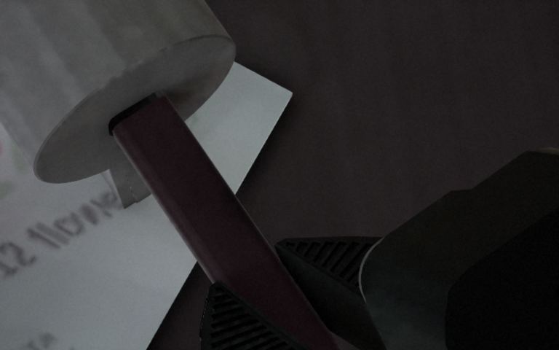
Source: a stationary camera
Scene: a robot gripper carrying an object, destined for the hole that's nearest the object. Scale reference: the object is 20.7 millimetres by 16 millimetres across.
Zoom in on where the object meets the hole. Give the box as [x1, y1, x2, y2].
[40, 50, 280, 290]
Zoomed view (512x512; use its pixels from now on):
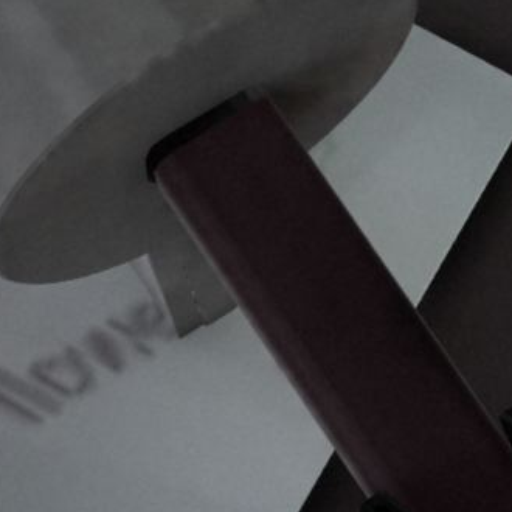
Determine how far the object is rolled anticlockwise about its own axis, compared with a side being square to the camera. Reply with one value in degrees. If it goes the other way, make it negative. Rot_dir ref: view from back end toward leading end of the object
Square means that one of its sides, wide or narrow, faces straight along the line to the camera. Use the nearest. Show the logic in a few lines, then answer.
Across its leading end, its midline runs from x=156, y=181 to x=272, y=107
Square to the camera, that would run from x=157, y=183 to x=271, y=105
So it's rolled about 7° clockwise
So: -7
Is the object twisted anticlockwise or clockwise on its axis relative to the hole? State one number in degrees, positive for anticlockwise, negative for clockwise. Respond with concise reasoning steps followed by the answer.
Across its leading end, its midline runs from x=156, y=181 to x=272, y=107
Matched to the hole, that would run from x=156, y=179 to x=272, y=109
So it's rolled about 5° anticlockwise
So: 5
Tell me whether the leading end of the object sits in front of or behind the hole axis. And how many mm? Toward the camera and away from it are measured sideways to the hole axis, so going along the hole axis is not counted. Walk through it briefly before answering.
Leading end at x=214, y=144, hole at x=208, y=132
Gap along the axis ≈ 2.3 mm
Pushed straight in, it lands at x=206, y=132
Its miss has a component of 1.2 px toward the viewer
Scale that way ≈ 2.15 px/mm
Offset = 1.2 / 2.15 = 0.6 mm
So: in front, 0.6 mm
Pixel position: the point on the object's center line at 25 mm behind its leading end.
x=305, y=277
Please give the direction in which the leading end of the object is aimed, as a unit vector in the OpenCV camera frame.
[-0.56, -0.80, 0.21]
